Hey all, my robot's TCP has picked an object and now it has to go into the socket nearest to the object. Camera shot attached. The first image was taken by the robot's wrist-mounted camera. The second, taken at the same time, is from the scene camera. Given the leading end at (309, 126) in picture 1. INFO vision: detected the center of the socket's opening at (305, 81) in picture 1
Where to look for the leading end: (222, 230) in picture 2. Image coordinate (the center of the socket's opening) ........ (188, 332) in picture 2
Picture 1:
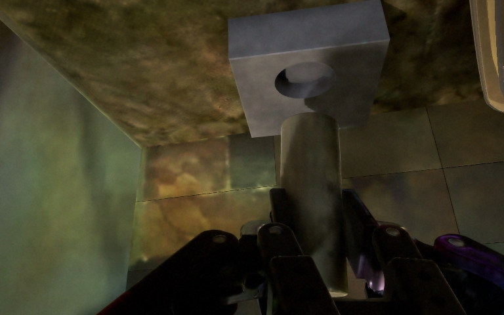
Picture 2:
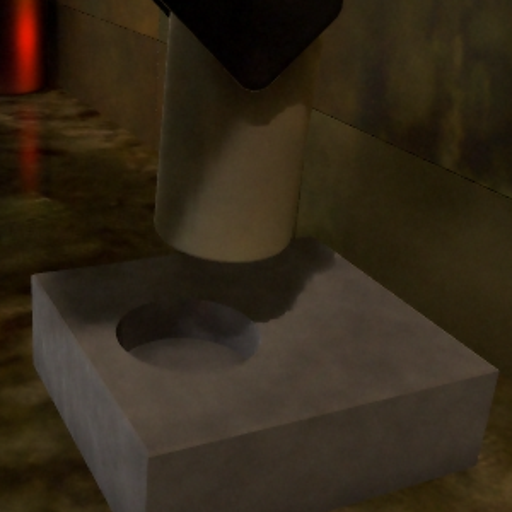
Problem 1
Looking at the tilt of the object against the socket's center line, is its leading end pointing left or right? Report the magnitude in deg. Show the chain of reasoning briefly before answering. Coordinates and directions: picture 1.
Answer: Leading end at (309, 126)
50 mm back along its center line: (311, 226)
If it were straight, that would be at (321, 226)
The difference has a component of 9.7 px left
At about 2.34 px/mm, that's 9.7 / 2.34 = 4.1 mm
Its rear end leans asin(4.1 / 50) = 5° that way, so its leading end points right
Answer: 5° right

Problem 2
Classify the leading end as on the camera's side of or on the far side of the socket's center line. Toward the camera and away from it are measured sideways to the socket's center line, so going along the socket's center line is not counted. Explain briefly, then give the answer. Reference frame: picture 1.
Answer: Picture 1: leading end at (309, 126), socket at (305, 81)
Picture 2: leading end at (222, 230), socket at (188, 332)
Let g be the gap along the axis, d the offset away from picture 1's camera, and s the offset to the right in picture 1
s ≈ -0.4 mm
In picture 1 it looks 21.6 mm out along the axis: 0.81 g + 0.59 d = 21.6
In picture 2 it looks 5.3 mm across the axis (right is positive): 0.87 d - 0.49 s = 5.3
Solving: g = 22.4 mm, d = 5.9 mm
Answer: Far side

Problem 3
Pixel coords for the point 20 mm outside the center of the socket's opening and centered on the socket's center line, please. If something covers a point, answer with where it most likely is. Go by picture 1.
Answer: (309, 115)

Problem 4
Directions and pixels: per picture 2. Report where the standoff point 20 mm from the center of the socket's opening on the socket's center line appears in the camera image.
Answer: (194, 244)

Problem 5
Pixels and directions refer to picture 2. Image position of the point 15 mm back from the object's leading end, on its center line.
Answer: (230, 160)

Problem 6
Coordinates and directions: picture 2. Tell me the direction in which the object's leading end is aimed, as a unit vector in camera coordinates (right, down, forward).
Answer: [-0.11, 0.87, 0.48]

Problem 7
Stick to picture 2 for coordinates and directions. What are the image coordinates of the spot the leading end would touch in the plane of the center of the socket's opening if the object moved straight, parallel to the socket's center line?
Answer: (214, 328)

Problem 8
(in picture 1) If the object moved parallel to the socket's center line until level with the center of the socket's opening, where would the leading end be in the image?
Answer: (305, 88)

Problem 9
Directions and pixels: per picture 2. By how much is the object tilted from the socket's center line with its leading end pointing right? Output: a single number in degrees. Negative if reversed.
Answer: -2
